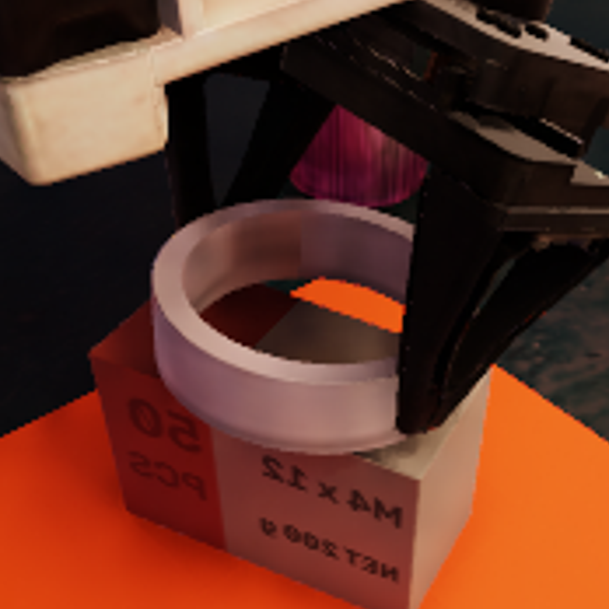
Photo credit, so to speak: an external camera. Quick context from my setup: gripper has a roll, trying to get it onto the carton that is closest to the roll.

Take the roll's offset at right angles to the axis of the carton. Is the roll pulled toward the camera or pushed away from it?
pulled
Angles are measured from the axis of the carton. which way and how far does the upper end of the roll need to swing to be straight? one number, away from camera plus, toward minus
-3°
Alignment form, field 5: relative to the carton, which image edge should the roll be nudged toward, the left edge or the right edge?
Left edge
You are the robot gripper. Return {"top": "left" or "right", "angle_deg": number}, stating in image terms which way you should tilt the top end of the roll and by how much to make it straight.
{"top": "left", "angle_deg": 4}
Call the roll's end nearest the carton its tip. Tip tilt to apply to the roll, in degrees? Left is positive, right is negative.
-4°
